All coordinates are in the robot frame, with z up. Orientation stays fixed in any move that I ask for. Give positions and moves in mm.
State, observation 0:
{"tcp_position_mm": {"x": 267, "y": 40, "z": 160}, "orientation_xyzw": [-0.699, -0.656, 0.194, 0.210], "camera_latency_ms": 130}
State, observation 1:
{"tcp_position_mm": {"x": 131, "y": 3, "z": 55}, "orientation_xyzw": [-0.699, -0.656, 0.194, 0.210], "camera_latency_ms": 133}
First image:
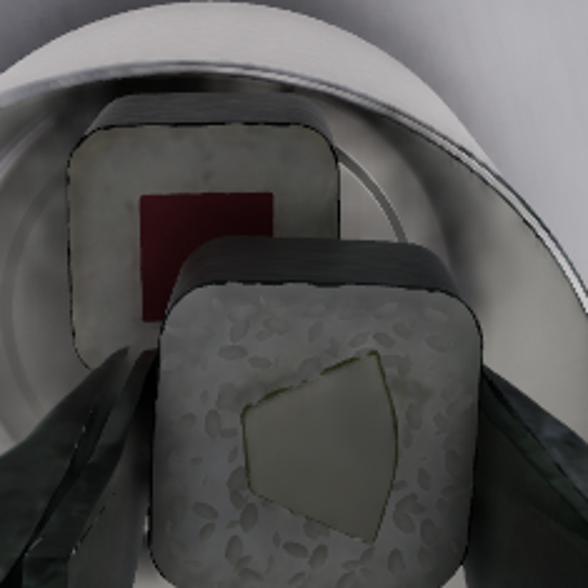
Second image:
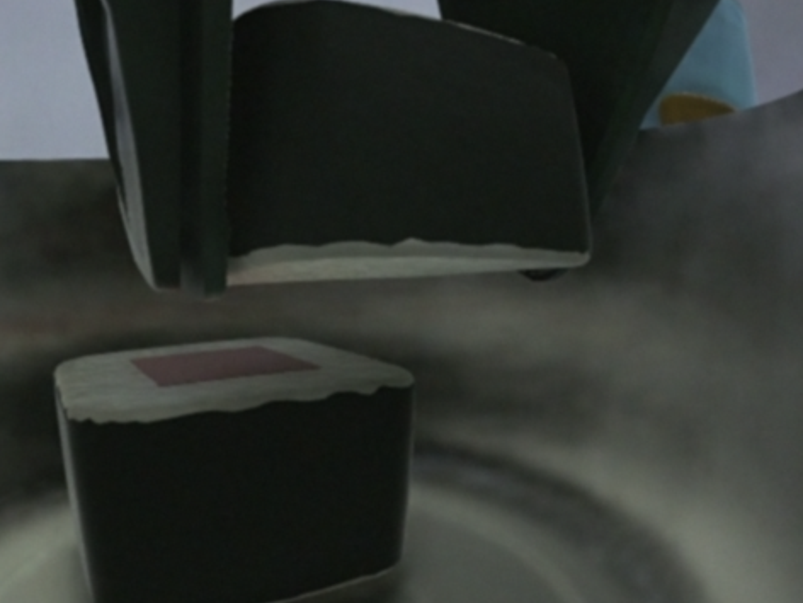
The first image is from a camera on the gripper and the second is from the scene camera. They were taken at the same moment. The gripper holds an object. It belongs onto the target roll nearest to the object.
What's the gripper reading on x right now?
131 mm

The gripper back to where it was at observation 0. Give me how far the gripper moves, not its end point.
{"x": 136, "y": 37, "z": 105}

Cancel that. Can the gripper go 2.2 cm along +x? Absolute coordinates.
{"x": 153, "y": 3, "z": 55}
